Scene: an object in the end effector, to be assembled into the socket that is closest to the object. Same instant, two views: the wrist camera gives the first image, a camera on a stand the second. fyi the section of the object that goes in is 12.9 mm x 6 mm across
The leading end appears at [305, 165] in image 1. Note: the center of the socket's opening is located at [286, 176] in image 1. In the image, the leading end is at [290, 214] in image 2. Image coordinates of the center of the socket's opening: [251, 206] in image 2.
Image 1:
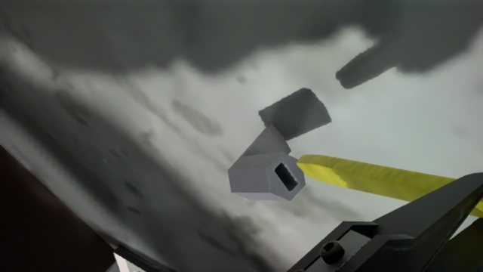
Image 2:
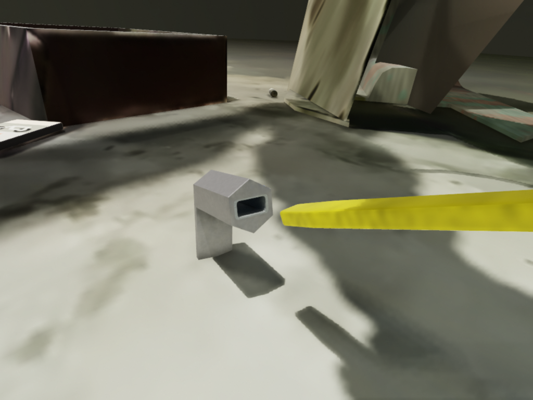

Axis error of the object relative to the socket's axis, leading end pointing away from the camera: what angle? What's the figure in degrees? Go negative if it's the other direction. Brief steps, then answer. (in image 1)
Leading end at [305, 165]
50 mm back along its center line: [364, 177]
If it were straight, that would be at [384, 160]
The difference has a component of 18.6 px closer to the camera
At about 2.09 px/mm, that's 18.6 / 2.09 = 8.9 mm
Its back end leans asin(8.9 / 50) = 10° that way, so its leading end points farther from the camera
So: 10
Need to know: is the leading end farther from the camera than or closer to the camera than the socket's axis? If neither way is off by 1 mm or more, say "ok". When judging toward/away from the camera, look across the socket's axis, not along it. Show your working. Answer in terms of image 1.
Image 1: leading end at [305, 165], socket at [286, 176]
Image 2: leading end at [290, 214], socket at [251, 206]
Let g be the gap along the axis, d the offset away from image 1's camera, and s the offset downward in image 1
s ≈ -4.6 mm
In image 1 it looks 8.8 mm out along the axis: 0.54 g + 0.84 d + 0.01 s = 8.8
In image 2 it looks -2.3 mm across the axis (down is positive): 0.99 d - 0.13 s = -2.3
Solving: g = 20.9 mm, d = -2.9 mm
So: Closer
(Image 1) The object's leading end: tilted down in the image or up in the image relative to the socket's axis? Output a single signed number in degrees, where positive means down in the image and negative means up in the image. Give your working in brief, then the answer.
Leading end at [305, 165]
50 mm back along its center line: [364, 177]
If it were straight, that would be at [384, 160]
The difference has a component of 16.6 px down in the image
At about 2.76 px/mm, that's 16.6 / 2.76 = 6.0 mm
Its back end leans asin(6.0 / 50) = 7° that way, so its leading end points up in the image
So: -7
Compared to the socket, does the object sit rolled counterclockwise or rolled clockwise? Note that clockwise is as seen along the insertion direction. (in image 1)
Counterclockwise
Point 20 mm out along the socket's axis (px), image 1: [310, 175]
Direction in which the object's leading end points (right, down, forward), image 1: [-0.30, -0.03, 0.95]
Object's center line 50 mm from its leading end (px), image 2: [396, 212]
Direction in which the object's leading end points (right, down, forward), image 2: [-0.50, 0.05, 0.86]
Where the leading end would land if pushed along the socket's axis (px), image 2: [262, 205]
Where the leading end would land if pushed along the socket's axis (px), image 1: [280, 167]
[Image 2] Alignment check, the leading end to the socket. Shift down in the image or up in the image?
Down
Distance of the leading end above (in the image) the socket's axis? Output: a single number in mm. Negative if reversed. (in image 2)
2.3
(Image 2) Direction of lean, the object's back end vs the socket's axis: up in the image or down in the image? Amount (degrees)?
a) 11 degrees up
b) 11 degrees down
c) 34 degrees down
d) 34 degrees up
a
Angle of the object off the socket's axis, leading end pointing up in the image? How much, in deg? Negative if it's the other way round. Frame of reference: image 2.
-11
